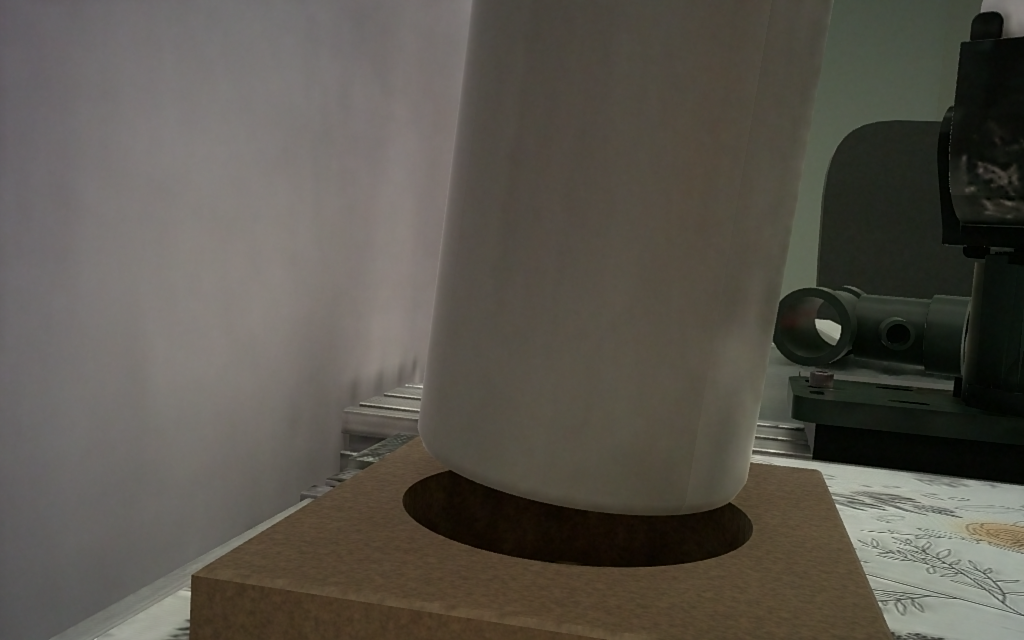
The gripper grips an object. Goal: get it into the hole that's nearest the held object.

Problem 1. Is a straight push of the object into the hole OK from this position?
No. Tilt the object's rear end 5 degrees left and 3 degrees to the far side, pivoting on its leading end. Then guide it straight in.

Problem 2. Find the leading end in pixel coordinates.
[578, 456]

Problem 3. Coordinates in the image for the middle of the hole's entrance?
[575, 505]

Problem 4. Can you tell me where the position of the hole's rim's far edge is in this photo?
[578, 464]

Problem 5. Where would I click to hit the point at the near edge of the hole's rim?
[571, 565]

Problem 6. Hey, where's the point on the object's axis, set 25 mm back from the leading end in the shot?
[603, 295]

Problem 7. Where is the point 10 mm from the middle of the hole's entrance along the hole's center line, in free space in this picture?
[580, 441]

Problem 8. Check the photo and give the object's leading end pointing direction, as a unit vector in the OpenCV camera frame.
[-0.14, 0.98, 0.14]

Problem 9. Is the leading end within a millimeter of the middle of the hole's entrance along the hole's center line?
No

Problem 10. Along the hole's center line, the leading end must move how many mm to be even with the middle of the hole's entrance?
7.5 mm

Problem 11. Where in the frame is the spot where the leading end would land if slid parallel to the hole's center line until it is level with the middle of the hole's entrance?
[575, 504]

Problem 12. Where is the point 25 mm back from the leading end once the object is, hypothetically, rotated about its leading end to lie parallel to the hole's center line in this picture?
[590, 293]
